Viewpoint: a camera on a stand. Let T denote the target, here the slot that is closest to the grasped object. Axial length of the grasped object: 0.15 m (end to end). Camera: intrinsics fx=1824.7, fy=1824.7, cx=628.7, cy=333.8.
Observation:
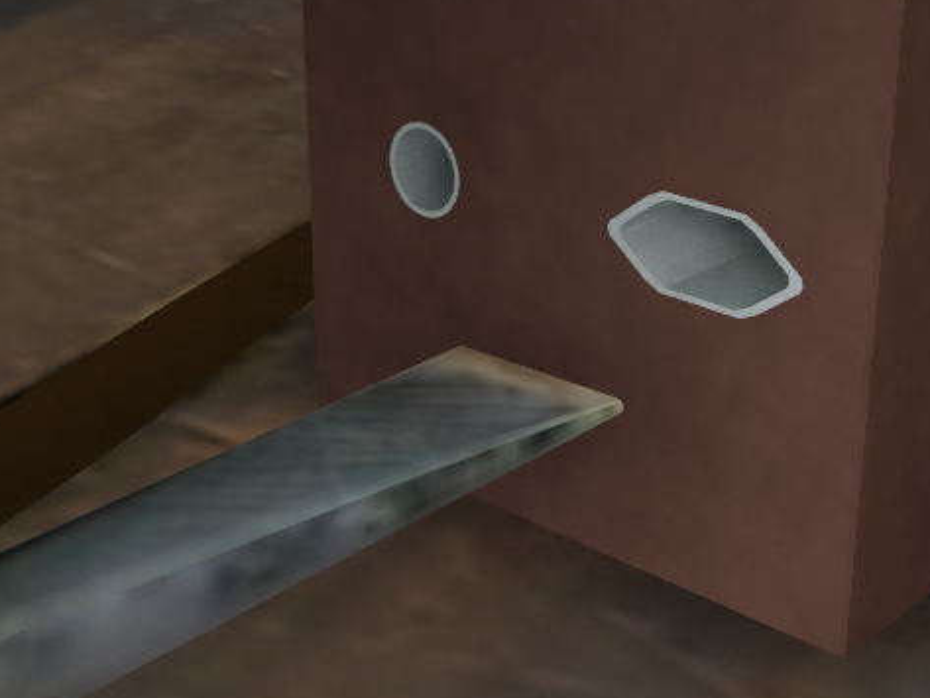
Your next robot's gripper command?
Move the grasped object 0.39 cm up in the image and 0.34 cm away from the camera. Then slide it straight in.
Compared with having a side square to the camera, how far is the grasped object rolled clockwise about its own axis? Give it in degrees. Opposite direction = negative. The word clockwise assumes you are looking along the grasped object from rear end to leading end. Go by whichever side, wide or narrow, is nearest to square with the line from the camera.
35
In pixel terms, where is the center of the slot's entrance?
(701, 254)
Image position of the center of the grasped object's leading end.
(537, 378)
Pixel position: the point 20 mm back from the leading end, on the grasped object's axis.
(343, 474)
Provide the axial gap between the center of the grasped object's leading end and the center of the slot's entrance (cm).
2.69
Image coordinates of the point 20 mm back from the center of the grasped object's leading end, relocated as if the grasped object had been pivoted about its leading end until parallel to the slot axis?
(340, 467)
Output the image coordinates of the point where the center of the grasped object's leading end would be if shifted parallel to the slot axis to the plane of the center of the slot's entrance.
(746, 284)
